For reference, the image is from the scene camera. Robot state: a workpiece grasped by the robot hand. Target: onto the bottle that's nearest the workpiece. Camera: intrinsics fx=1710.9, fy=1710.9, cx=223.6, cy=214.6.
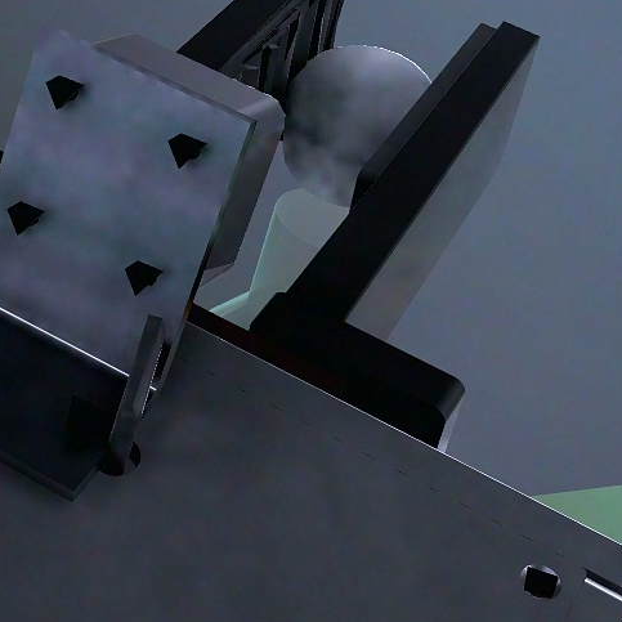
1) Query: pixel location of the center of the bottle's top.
[336, 221]
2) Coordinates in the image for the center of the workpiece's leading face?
[355, 152]
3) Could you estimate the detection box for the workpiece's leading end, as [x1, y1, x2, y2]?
[281, 94, 429, 212]
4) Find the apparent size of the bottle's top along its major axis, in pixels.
128
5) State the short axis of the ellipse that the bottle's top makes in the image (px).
61
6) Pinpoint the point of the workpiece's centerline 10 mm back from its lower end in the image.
[361, 114]
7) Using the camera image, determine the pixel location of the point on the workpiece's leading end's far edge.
[370, 96]
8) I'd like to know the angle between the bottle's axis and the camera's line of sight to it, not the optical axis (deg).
61
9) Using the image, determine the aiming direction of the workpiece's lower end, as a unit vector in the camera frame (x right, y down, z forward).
[-0.03, 0.58, 0.81]
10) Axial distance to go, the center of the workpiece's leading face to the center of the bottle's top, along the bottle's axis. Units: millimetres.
13.7 mm
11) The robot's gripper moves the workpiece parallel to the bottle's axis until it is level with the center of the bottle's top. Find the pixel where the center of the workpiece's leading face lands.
[334, 219]
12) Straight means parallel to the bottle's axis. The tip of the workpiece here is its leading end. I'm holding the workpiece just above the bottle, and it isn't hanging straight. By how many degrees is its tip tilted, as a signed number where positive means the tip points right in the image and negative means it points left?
6°
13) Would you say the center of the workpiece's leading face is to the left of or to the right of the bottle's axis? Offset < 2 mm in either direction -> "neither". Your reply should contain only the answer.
neither
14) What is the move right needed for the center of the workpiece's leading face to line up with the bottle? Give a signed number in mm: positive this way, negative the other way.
0.6
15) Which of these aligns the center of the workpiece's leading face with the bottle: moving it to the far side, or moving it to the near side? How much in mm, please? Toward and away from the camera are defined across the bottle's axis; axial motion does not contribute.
0.4 mm to the near side
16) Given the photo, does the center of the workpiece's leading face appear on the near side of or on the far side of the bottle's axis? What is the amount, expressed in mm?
0.4 mm to the far side
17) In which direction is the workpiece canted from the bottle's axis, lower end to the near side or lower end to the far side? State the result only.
far side
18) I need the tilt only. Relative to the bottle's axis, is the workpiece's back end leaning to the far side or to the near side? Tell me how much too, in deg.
26° to the near side
